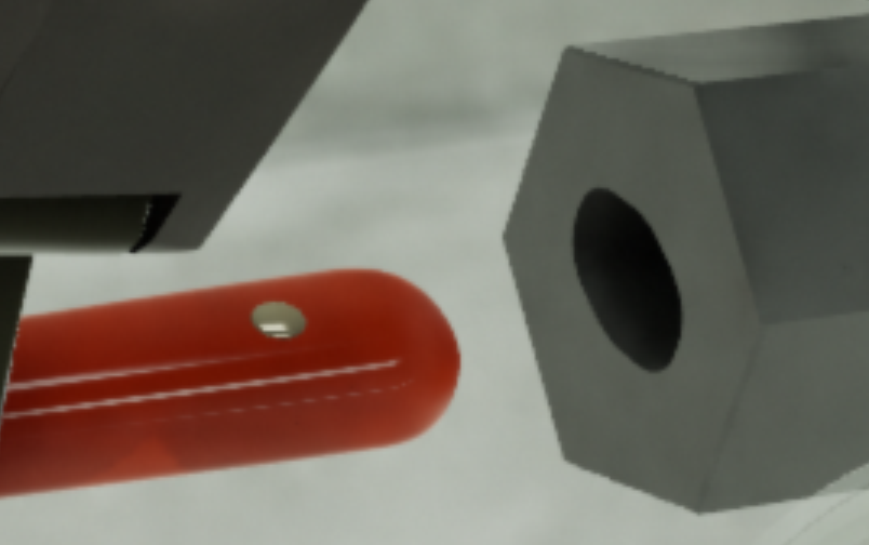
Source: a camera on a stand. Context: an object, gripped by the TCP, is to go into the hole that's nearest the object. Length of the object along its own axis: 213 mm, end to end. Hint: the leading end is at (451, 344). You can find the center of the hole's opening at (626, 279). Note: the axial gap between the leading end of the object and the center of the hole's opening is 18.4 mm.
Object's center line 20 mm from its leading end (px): (229, 377)
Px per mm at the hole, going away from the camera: 6.0
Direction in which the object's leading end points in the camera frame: [0.90, -0.15, 0.40]
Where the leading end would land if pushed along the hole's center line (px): (637, 319)
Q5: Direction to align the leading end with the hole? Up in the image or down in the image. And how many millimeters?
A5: 4 mm up
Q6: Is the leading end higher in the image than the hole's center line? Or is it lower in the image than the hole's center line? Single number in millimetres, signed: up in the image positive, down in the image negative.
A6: -4
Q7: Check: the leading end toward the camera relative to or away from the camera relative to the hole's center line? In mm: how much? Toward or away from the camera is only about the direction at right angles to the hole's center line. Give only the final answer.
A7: 1 mm toward
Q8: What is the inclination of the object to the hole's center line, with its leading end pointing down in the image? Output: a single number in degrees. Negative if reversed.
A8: -1
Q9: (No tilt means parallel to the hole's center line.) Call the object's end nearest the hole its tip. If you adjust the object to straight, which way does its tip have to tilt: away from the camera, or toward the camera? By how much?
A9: Away from the camera, 7 degrees
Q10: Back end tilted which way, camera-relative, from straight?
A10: Away from the camera.
